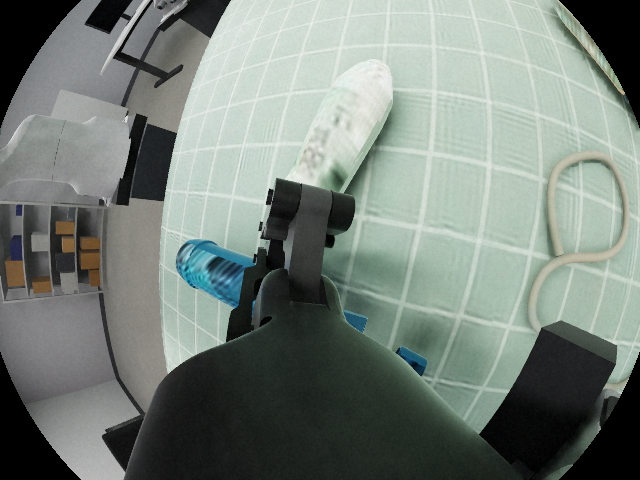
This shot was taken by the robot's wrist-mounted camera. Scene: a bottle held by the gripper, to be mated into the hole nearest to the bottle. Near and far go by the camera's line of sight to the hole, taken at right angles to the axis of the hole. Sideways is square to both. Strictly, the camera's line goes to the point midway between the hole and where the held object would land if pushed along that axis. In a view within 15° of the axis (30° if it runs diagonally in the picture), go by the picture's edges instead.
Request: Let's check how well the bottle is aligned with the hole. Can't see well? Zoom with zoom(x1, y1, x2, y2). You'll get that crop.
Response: zoom(340, 290, 440, 390)
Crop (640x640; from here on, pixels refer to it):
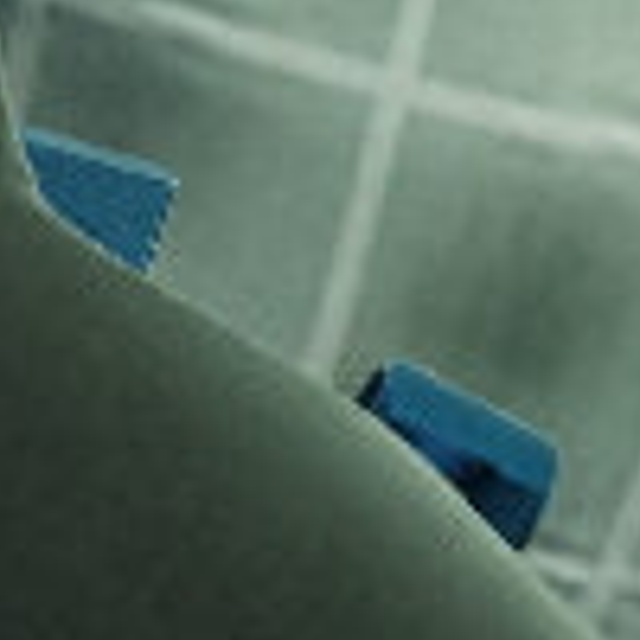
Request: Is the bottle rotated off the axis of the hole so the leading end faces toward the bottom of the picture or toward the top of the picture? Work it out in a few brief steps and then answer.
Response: Leading end at (155, 243)
10 mm back along its center line: (56, 211)
If it were straight, that would be at (64, 194)
The difference has a component of 18.5 px toward the bottom of the picture
At about 10.37 px/mm, that's 18.5 / 10.37 = 1.8 mm
Its rear end leans asin(1.8 / 10) = 10° that way, so its leading end points toward the top of the picture
So: up
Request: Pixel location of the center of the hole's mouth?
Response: (343, 441)
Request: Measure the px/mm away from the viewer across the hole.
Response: 1.4
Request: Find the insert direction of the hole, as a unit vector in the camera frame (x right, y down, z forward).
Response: [0.84, 0.40, -0.37]
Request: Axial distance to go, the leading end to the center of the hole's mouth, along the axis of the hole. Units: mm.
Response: 25.4 mm
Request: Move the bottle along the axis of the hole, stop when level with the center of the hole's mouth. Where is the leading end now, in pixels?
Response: (390, 362)
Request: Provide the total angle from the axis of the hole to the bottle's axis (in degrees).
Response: 10
